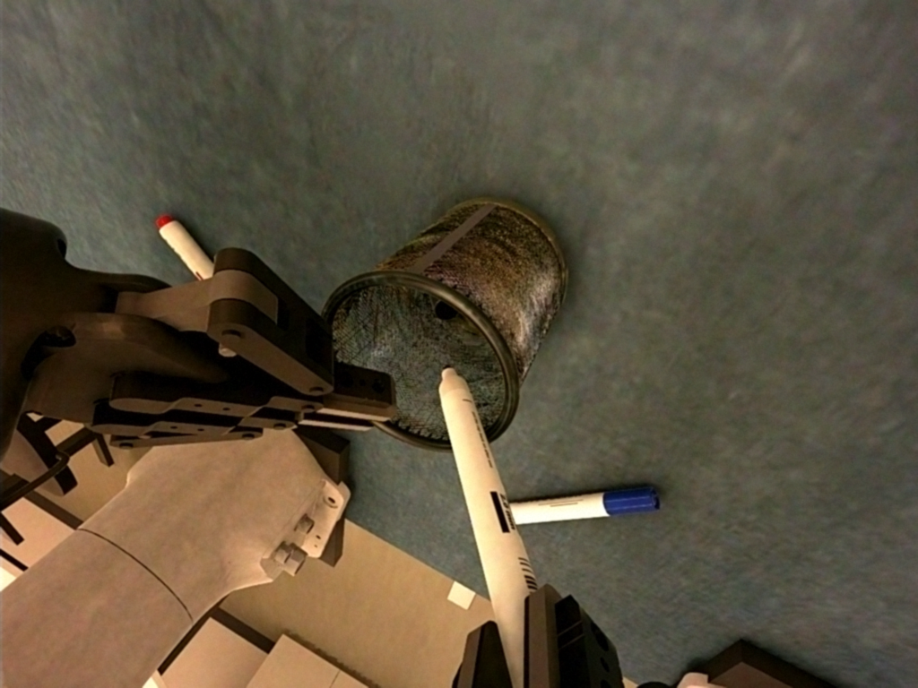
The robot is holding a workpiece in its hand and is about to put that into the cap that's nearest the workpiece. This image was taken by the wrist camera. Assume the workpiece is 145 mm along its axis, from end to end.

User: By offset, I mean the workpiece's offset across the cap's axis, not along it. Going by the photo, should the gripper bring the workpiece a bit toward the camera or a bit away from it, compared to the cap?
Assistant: A bit toward the camera, 9.5 mm.

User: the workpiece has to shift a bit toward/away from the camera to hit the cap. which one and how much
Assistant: toward, 9.5 mm

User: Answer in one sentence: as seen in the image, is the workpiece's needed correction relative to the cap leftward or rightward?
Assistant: Its needed correction is rightward.

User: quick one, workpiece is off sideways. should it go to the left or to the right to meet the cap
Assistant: to the right

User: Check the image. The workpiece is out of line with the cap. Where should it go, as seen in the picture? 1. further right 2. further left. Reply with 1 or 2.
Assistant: 1
